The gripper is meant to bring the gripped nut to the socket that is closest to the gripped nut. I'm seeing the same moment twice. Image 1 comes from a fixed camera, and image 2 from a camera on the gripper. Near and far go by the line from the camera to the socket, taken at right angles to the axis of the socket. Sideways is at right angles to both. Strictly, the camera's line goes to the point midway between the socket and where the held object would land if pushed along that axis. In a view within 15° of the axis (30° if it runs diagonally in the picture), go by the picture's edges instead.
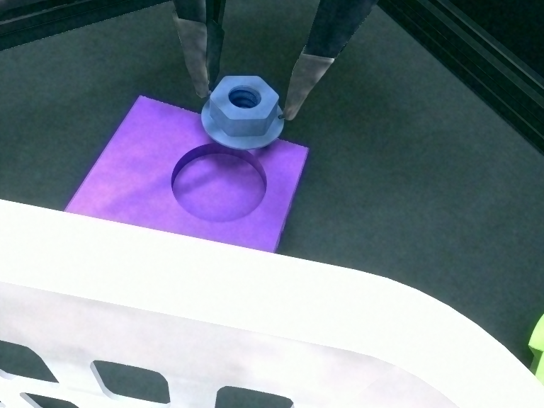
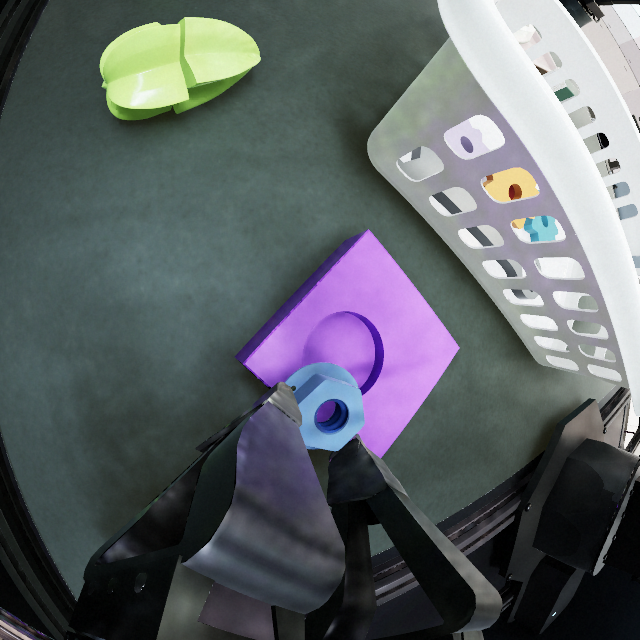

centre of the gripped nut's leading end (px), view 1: (242, 119)
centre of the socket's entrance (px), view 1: (219, 180)
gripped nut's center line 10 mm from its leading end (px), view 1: (244, 101)
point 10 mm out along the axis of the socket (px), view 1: (219, 166)
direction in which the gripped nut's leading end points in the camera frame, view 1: [-0.12, 0.56, 0.82]
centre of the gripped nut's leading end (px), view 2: (318, 406)
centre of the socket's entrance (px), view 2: (345, 357)
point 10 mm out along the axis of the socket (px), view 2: (357, 359)
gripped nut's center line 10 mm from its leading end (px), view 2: (329, 414)
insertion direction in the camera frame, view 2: [-0.39, 0.00, 0.92]
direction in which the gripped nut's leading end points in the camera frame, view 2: [-0.36, -0.05, 0.93]
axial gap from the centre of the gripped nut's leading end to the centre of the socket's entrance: 12 mm
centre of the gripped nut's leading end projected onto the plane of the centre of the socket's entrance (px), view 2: (307, 399)
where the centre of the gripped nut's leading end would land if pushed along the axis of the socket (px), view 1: (241, 138)
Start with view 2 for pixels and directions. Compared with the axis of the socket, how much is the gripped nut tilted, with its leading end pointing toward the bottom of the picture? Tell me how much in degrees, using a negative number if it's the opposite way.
-3
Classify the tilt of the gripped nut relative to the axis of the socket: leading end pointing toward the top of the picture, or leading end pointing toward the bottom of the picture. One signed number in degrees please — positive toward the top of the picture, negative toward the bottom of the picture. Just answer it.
+3
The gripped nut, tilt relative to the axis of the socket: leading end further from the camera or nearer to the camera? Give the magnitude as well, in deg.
0 degrees
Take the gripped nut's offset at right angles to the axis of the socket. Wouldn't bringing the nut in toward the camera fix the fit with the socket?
No
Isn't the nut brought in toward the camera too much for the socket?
Yes
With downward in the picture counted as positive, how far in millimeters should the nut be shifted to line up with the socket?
-22 mm
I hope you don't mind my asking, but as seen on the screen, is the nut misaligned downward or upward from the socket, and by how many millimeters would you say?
Downward, 22 mm
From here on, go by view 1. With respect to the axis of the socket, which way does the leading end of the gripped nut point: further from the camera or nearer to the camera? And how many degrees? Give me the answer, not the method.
3 degrees nearer
